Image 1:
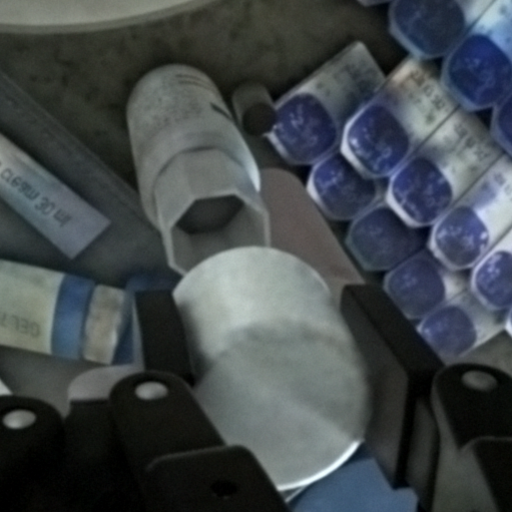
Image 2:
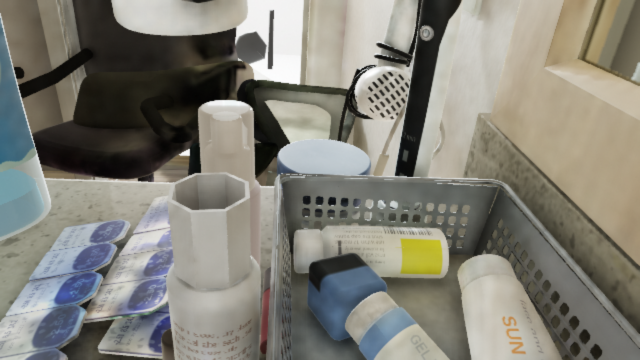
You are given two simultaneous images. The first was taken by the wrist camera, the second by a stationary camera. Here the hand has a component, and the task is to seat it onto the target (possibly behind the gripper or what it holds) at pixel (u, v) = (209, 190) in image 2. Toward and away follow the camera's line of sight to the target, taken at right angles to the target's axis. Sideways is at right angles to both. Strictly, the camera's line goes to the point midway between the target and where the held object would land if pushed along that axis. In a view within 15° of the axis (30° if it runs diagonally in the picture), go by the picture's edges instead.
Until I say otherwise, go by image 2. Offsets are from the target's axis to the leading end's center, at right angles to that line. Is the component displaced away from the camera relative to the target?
No
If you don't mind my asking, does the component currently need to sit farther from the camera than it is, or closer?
farther
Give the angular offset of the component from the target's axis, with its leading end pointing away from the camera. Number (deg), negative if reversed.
+3
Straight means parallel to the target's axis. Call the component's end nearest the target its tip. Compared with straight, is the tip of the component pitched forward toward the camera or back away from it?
The tip is pitched back away from the camera.
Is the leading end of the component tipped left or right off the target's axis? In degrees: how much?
right, 3°
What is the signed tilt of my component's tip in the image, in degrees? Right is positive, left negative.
3°
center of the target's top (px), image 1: (218, 239)
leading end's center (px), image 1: (247, 323)
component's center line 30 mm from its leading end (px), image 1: (274, 399)
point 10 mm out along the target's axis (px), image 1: (224, 256)
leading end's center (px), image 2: (184, 20)
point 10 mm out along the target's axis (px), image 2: (208, 164)
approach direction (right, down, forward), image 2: [-0.06, 0.88, 0.47]
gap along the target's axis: 57.2 mm
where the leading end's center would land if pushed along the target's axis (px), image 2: (197, 201)
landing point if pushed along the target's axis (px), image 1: (207, 214)
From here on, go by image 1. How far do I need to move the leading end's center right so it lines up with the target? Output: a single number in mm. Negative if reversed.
+0.4
